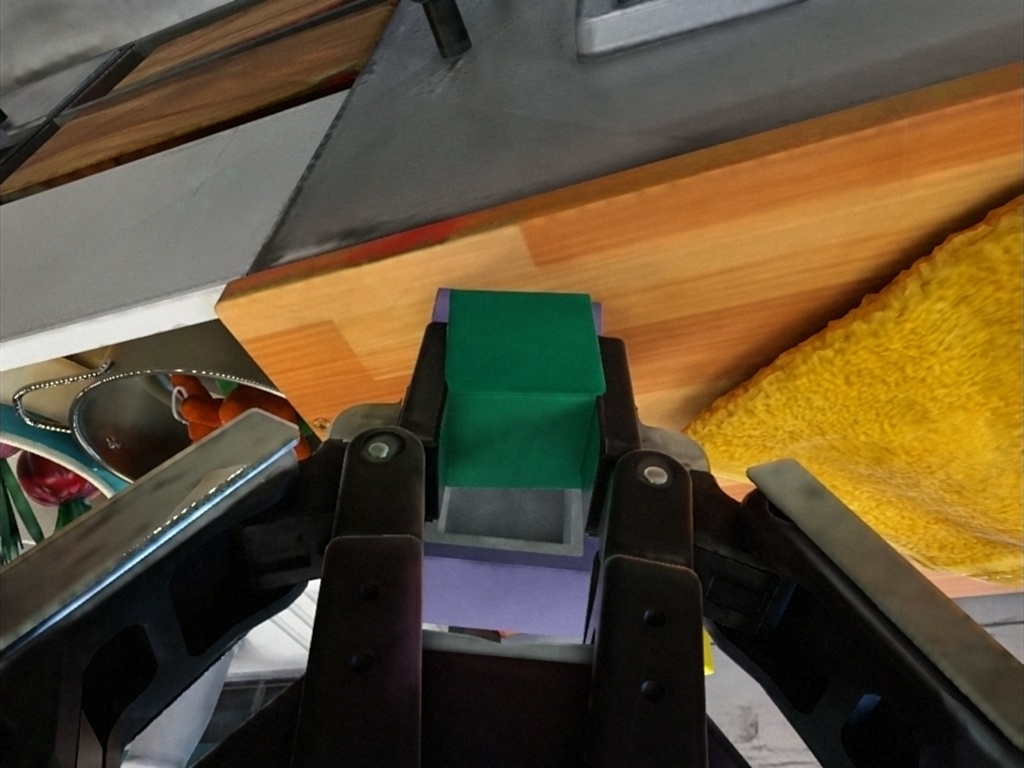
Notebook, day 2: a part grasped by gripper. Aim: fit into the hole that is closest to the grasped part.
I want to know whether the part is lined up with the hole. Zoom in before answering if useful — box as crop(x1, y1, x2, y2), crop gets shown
crop(360, 290, 700, 630)
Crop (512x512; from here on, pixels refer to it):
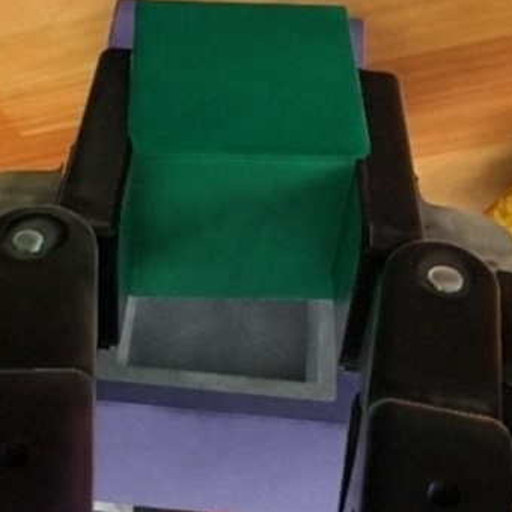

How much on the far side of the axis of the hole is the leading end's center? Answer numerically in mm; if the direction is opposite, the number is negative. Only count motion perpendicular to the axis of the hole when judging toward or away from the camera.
+2

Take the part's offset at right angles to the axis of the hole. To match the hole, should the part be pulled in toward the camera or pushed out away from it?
Pulled in

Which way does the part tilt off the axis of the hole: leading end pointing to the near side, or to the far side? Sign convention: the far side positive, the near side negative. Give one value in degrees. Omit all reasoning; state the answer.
-1

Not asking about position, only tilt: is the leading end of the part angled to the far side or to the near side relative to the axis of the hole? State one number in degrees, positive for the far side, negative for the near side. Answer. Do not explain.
-1

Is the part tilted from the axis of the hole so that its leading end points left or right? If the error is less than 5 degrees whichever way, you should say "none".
none

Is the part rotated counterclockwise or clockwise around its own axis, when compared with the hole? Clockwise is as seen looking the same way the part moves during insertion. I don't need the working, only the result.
Counterclockwise

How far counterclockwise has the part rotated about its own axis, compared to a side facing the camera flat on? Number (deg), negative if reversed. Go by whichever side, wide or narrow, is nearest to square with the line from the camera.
+6

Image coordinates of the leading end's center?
(231, 219)

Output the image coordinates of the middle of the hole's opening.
(224, 290)

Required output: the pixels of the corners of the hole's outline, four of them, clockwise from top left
(141, 208), (320, 225), (317, 383), (115, 364)

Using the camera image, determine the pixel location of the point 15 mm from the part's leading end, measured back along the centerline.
(238, 148)

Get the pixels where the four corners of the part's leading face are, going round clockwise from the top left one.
(135, 145), (321, 149), (339, 302), (127, 299)

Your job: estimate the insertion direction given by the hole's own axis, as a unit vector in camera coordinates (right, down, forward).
[-0.06, 0.68, 0.73]

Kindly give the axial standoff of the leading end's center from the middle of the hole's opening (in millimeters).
16

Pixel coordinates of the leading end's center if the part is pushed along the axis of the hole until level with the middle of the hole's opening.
(225, 281)

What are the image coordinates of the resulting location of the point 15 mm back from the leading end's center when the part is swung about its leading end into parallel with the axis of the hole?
(238, 149)
